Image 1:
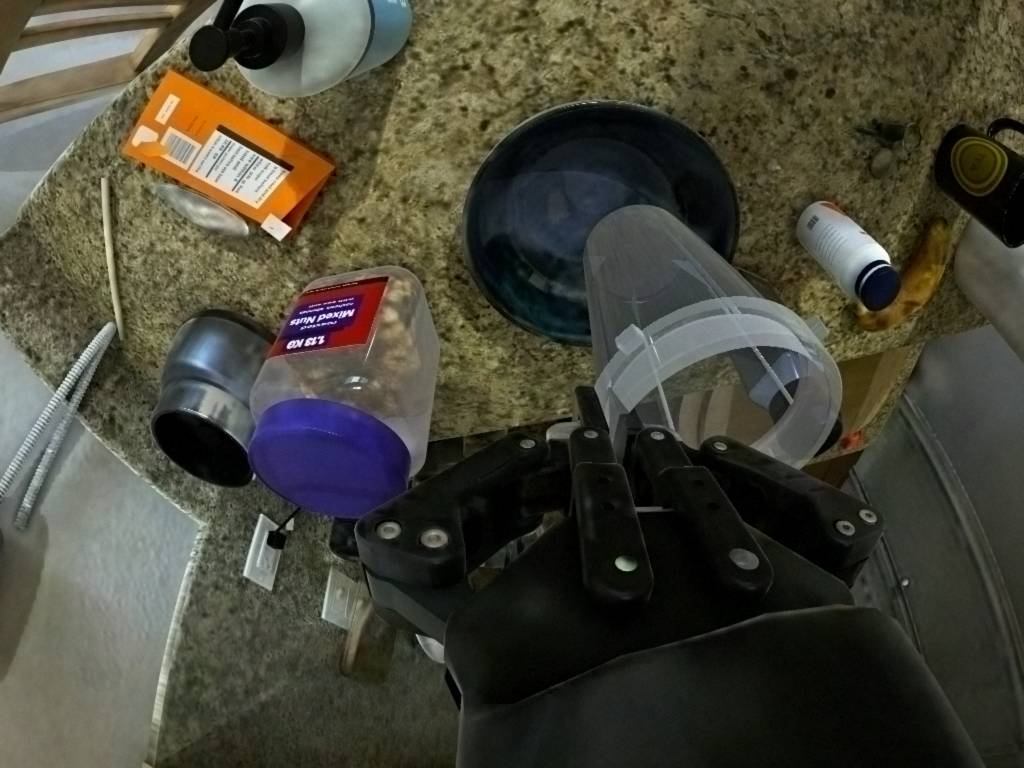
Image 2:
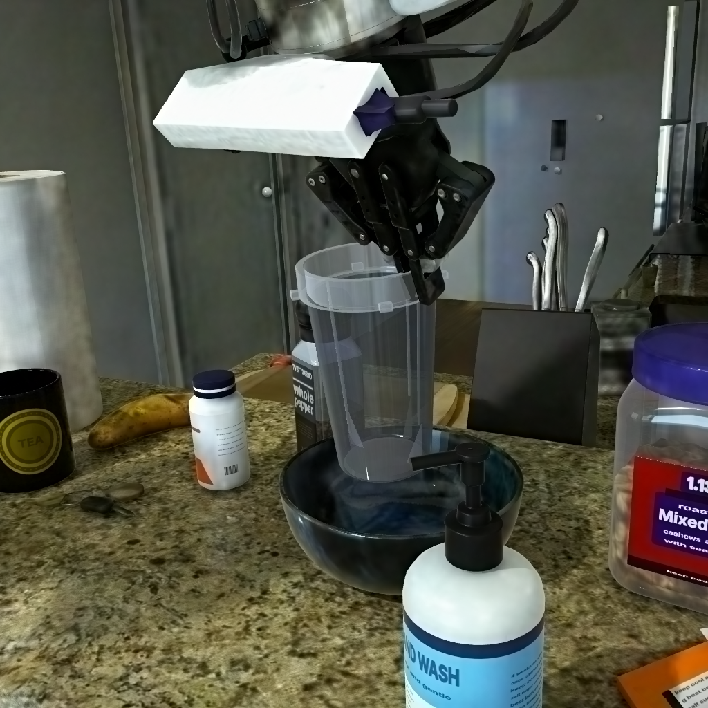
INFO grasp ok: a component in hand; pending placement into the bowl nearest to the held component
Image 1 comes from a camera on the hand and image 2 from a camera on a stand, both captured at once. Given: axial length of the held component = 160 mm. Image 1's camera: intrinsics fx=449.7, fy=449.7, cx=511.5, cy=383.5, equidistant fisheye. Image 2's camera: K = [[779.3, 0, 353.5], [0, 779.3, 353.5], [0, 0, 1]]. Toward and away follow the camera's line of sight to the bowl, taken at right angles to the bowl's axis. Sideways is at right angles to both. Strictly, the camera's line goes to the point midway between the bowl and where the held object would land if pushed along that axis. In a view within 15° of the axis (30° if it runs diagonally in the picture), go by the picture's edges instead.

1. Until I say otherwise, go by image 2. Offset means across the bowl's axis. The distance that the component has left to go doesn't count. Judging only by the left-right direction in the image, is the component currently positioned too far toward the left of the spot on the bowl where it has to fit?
Yes
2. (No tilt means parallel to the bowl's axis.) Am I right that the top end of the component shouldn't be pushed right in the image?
No
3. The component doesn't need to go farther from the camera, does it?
No, it doesn't.
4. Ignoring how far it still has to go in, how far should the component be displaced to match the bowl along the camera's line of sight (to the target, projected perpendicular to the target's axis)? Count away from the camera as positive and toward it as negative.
-18 mm
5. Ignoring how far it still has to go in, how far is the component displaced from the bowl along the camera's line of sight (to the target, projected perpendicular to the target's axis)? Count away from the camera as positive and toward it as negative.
+18 mm
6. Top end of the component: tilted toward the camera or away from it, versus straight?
Toward
